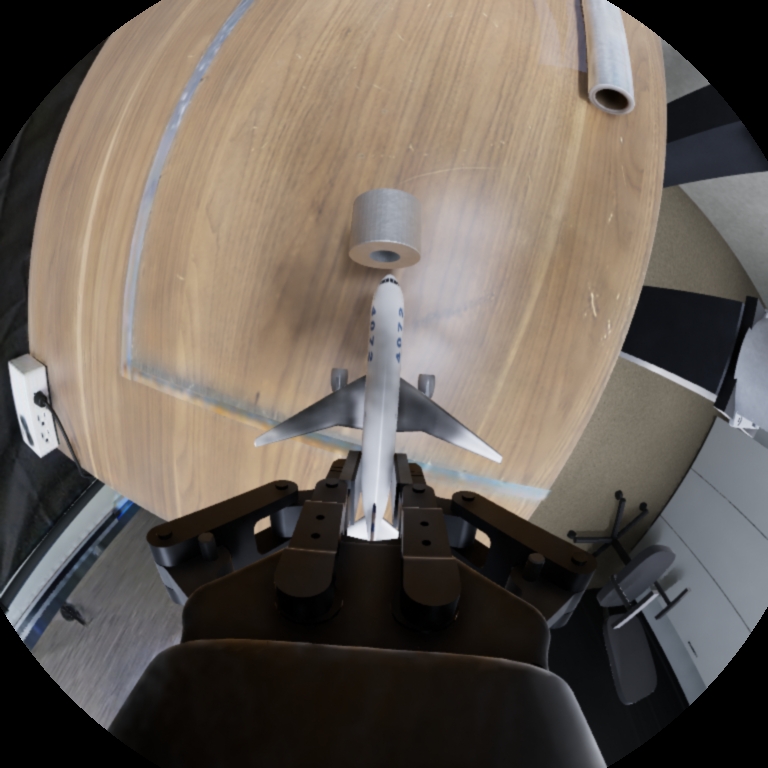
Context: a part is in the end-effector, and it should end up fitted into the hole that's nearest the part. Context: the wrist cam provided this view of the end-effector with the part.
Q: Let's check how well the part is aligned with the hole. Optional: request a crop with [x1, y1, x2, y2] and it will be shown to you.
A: [300, 190, 470, 360]
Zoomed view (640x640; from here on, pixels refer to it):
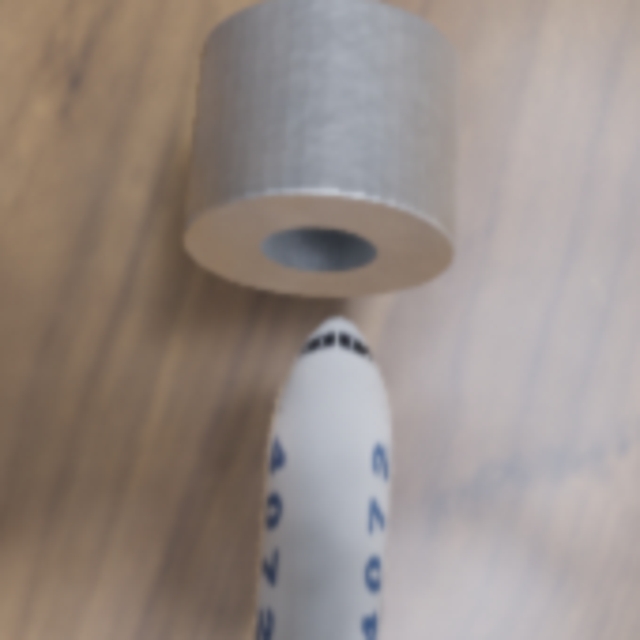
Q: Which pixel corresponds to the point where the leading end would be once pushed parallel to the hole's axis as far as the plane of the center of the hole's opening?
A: (342, 250)
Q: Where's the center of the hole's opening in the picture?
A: (318, 250)
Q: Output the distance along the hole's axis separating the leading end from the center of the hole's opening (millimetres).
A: 10.0 mm
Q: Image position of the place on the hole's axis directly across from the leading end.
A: (314, 317)
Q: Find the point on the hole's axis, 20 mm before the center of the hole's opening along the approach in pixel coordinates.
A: (310, 387)
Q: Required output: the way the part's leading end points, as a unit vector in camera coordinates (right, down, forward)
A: [0.07, -1.00, -0.01]
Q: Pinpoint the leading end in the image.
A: (338, 317)
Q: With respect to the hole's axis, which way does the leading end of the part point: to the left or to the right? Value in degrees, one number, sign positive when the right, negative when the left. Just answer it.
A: +0.6
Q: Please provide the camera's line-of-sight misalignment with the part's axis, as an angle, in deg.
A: 70.0°
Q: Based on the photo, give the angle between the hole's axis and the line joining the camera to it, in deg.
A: 67.2°
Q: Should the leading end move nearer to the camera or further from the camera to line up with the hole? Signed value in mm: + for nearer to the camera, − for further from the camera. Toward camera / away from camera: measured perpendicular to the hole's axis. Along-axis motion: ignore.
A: -0.7
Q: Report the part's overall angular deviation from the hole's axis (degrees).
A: 0.8°
